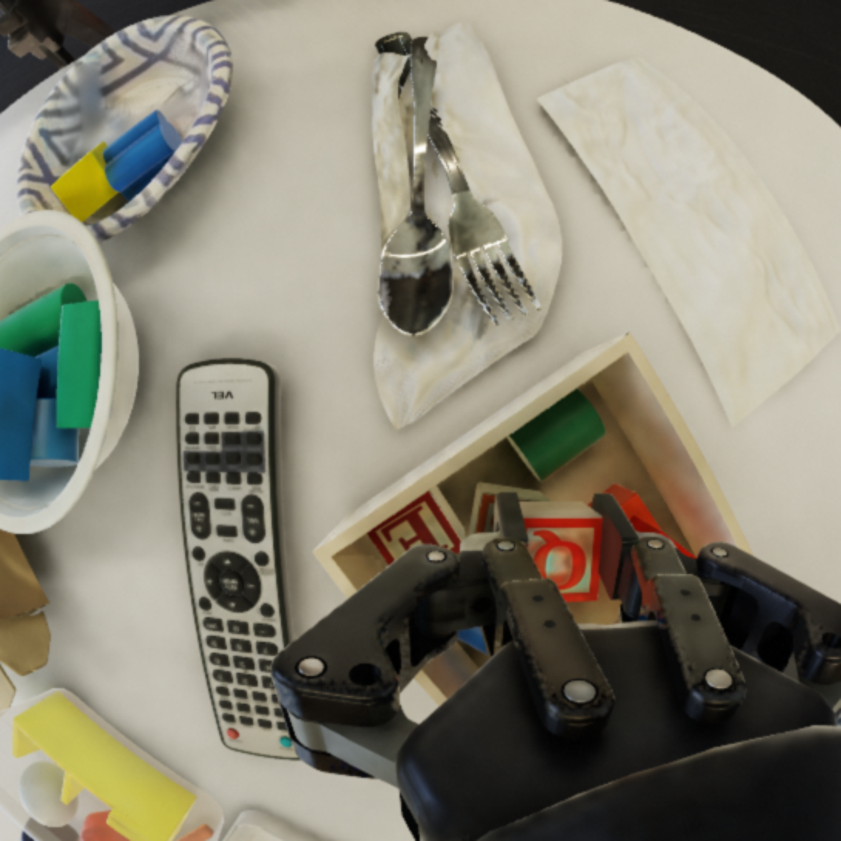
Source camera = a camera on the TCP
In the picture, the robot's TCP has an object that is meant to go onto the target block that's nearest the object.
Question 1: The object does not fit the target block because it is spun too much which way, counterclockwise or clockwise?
counterclockwise
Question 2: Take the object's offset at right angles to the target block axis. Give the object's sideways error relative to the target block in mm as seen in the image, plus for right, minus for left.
+11.7 mm
